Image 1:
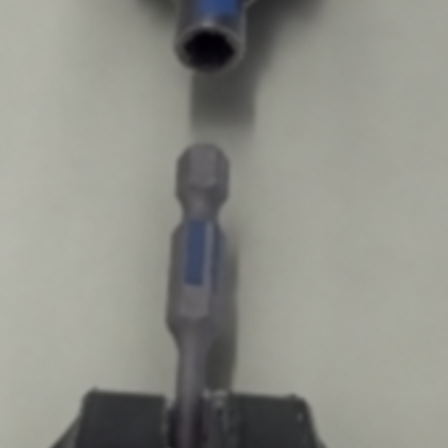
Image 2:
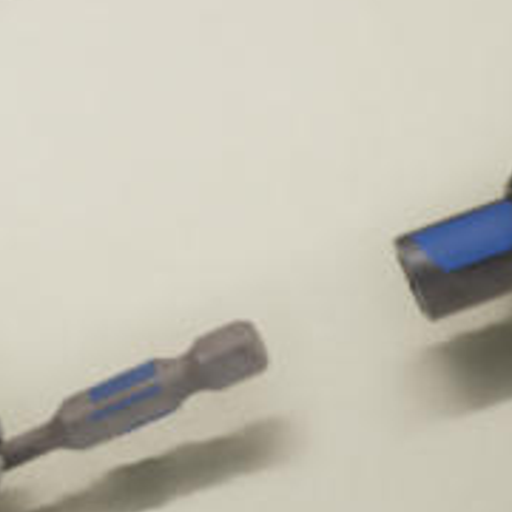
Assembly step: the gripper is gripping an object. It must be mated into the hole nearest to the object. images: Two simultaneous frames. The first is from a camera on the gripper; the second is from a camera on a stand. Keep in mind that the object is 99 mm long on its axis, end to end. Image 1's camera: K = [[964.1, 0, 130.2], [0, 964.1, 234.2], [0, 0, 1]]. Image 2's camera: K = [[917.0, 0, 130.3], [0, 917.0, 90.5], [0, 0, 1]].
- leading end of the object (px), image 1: (204, 153)
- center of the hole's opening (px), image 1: (208, 50)
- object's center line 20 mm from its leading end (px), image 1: (196, 286)
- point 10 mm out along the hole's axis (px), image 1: (205, 101)
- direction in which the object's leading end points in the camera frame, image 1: [0.09, -0.87, 0.48]
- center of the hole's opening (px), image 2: (410, 281)
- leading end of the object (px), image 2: (259, 342)
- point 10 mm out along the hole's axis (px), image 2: (328, 310)
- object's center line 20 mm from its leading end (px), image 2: (113, 407)
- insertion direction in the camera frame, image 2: [0.92, -0.38, -0.13]
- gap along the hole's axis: 19.1 mm
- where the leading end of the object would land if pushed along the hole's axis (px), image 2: (412, 286)
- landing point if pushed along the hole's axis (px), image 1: (210, 54)
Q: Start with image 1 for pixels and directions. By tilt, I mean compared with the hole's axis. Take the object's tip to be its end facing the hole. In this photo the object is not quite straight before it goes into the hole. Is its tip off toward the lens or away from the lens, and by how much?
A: Toward the lens, 6°
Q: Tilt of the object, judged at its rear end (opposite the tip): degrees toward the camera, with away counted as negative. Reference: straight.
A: -6°
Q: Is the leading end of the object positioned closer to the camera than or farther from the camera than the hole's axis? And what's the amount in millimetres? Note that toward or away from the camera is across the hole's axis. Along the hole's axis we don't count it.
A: 0.6 mm farther
